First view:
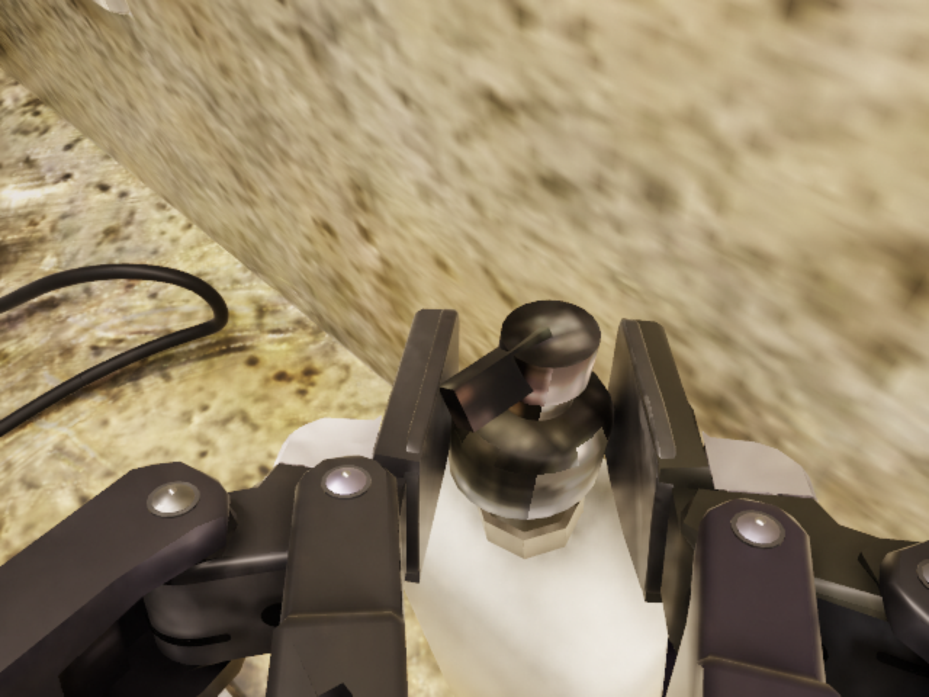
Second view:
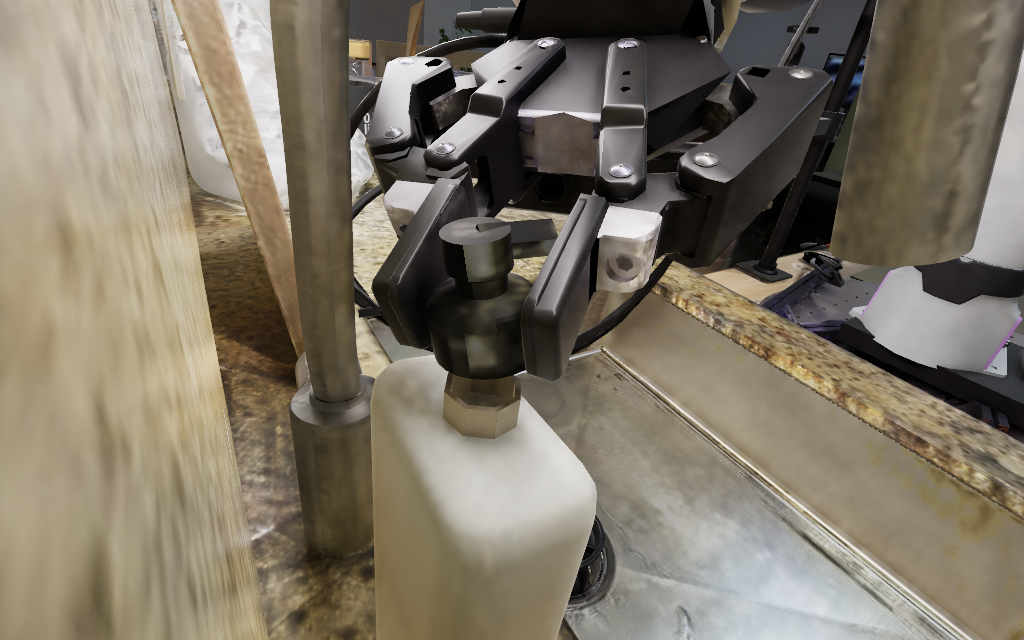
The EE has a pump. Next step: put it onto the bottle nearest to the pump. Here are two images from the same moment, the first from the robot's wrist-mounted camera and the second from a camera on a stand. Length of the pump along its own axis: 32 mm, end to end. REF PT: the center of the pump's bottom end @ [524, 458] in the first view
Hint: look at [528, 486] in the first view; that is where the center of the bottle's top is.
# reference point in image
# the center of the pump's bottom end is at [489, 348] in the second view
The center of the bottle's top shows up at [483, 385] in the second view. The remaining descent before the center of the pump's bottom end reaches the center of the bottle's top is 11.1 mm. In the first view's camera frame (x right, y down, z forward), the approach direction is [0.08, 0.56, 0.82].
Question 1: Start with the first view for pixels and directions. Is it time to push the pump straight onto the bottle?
No. Swing the pump's upper end 8° to the left and 9° toward the viewer, pivoting on its lower end. Then push it straight on.
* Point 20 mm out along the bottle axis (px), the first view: [526, 432]
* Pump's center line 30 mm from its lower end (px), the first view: [550, 333]
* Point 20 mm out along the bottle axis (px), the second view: [491, 315]
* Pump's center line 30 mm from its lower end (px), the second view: [475, 231]
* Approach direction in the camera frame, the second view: [-0.12, 0.86, 0.50]
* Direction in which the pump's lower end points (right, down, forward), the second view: [0.07, 0.81, 0.59]
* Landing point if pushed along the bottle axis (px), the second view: [485, 385]
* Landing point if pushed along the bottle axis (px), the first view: [525, 487]
